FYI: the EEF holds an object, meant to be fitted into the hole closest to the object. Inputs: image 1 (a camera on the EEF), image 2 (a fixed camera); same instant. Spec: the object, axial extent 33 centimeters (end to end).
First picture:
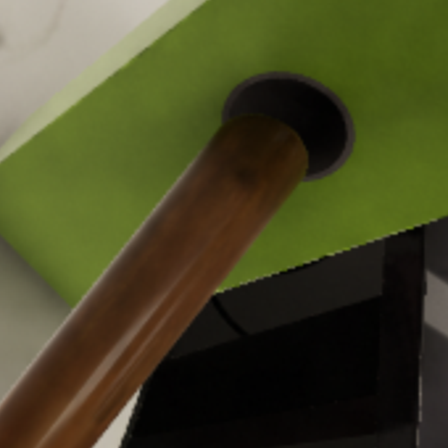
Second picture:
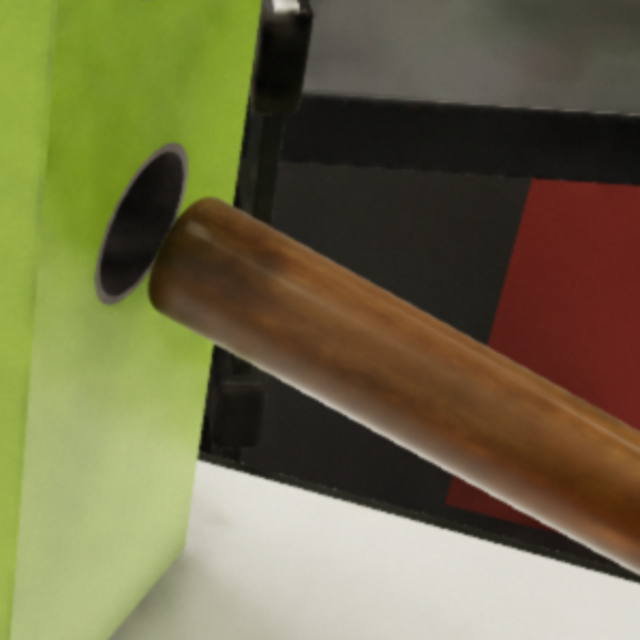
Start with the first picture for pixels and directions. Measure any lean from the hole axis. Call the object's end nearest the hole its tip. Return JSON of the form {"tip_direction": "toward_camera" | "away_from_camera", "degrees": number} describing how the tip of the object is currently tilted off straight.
{"tip_direction": "toward_camera", "degrees": 3.3}
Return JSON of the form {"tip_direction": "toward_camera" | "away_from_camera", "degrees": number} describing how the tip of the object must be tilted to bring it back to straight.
{"tip_direction": "away_from_camera", "degrees": 3.3}
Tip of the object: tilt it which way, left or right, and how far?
1.8° to the left
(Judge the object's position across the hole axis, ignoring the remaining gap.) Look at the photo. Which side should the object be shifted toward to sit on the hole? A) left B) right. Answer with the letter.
B
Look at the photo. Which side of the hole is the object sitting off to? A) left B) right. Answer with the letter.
A
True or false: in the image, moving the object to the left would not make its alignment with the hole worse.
False
